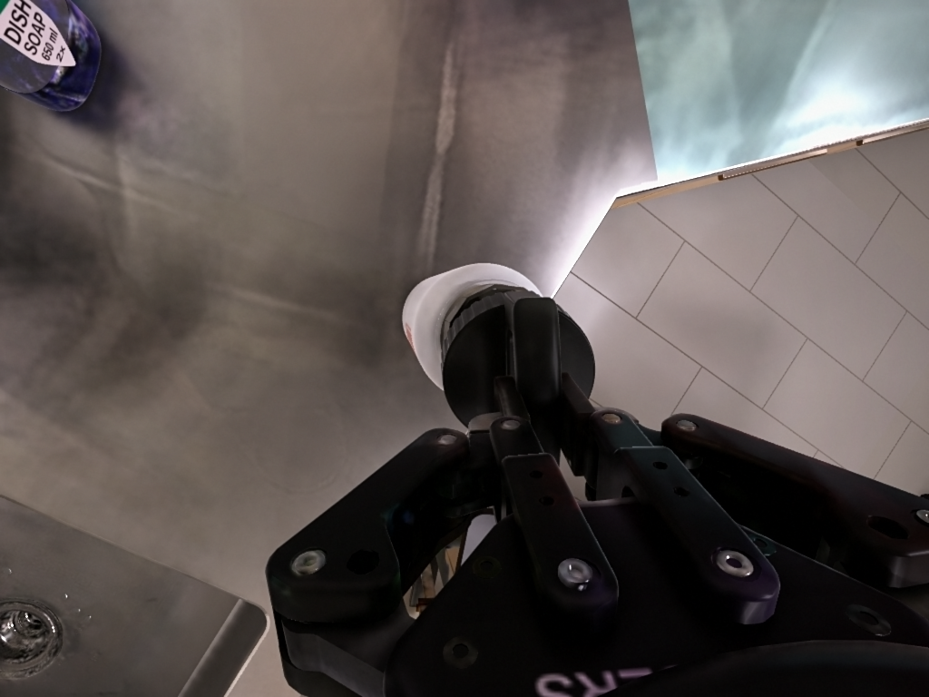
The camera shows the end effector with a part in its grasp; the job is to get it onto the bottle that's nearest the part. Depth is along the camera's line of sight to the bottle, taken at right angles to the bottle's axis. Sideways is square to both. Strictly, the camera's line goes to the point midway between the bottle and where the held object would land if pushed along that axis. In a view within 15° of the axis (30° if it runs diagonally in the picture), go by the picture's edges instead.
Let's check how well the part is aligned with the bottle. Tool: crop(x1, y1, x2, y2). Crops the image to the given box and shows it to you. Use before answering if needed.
crop(340, 250, 560, 470)
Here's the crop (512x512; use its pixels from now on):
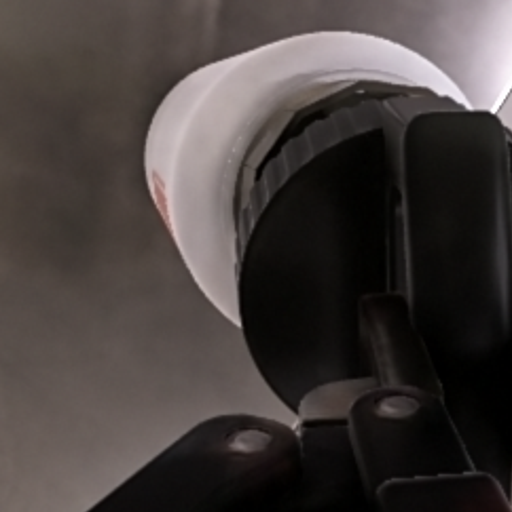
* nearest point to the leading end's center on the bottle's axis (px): x=414, y=229
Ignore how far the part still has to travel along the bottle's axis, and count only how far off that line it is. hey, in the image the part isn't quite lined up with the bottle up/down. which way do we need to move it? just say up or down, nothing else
up
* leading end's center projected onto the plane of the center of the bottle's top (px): x=369, y=241
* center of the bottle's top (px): x=381, y=215
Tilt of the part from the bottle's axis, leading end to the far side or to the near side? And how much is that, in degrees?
1° to the far side
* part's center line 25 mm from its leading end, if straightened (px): x=438, y=278
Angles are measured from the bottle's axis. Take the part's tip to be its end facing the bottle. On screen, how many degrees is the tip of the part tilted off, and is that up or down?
13°, up
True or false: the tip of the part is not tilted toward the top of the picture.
False
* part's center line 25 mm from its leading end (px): x=421, y=304
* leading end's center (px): x=400, y=258
